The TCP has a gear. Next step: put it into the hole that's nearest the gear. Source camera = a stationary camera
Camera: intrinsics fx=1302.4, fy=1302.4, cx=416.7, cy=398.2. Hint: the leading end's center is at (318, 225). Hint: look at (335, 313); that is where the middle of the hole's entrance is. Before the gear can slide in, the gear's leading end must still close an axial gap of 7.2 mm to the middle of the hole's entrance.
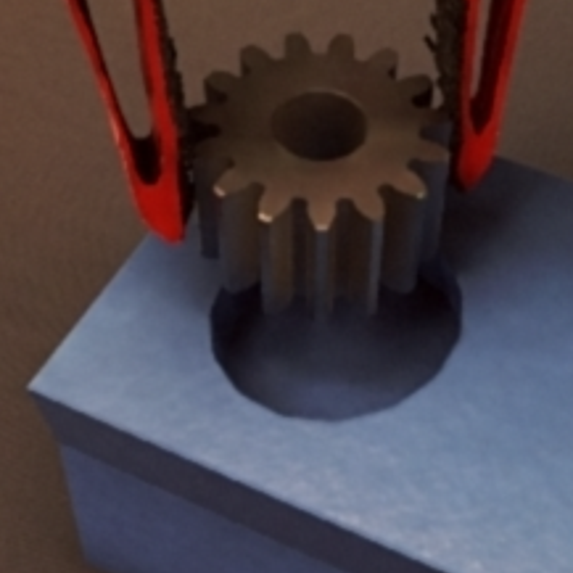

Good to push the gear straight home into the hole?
Not yet. Swing the gear's tail end 8° left and 3° away from the camera, pivoting on its leading end. Shift the gear 14 mm towards the camera. Then push it straight in.

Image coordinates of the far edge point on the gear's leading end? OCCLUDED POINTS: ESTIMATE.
(301, 135)

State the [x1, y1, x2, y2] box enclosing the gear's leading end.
[197, 136, 437, 324]

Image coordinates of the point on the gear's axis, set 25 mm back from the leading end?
(320, 125)

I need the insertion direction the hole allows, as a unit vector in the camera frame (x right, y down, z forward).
[0.07, 0.54, 0.84]

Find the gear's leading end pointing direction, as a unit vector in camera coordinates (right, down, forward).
[-0.07, 0.52, 0.85]

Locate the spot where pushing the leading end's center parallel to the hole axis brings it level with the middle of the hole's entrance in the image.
(324, 251)

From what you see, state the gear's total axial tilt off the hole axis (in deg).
9°
